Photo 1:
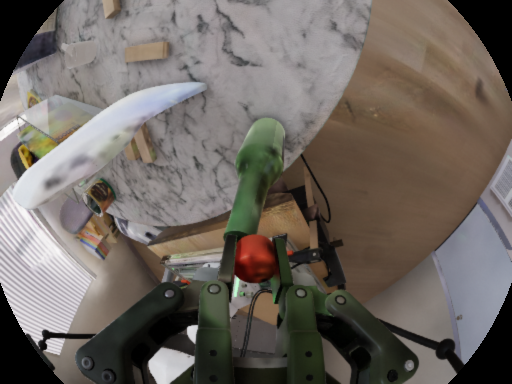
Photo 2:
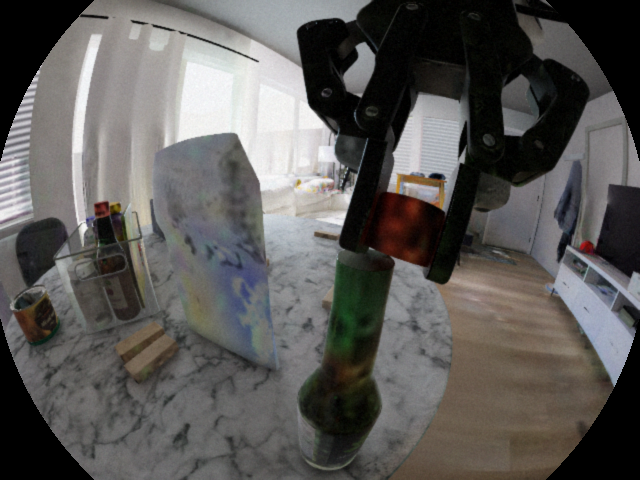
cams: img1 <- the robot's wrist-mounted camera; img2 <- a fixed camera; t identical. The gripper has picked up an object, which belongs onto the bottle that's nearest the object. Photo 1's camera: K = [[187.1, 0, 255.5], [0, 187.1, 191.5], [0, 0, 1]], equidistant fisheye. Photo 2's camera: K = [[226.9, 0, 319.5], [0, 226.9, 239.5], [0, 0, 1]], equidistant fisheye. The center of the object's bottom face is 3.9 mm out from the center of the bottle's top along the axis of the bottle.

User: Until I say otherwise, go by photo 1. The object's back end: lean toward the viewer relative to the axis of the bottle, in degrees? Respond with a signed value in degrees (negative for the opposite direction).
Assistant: 16.3
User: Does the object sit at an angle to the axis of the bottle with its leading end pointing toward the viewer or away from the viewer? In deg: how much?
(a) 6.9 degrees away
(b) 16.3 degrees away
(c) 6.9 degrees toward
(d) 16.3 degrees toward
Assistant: b
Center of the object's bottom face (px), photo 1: (254, 249)
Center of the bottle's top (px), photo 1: (239, 241)
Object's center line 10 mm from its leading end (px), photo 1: (255, 260)
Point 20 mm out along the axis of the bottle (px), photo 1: (232, 268)
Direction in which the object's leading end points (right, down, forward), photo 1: [-0.02, -0.42, 0.91]
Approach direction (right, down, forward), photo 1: [0.15, -0.63, 0.76]
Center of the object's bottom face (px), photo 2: (397, 255)
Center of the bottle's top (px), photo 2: (365, 258)
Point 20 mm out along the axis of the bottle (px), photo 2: (372, 202)
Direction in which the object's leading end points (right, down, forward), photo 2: [-0.29, 0.95, 0.13]
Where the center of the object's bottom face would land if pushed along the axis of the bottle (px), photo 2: (395, 265)
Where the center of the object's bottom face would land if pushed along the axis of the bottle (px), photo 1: (255, 244)
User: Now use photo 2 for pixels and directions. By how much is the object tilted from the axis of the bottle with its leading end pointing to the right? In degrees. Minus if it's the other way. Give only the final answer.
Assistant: -10.2
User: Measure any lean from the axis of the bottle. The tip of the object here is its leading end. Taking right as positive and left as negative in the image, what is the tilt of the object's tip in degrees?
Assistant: -10.2°
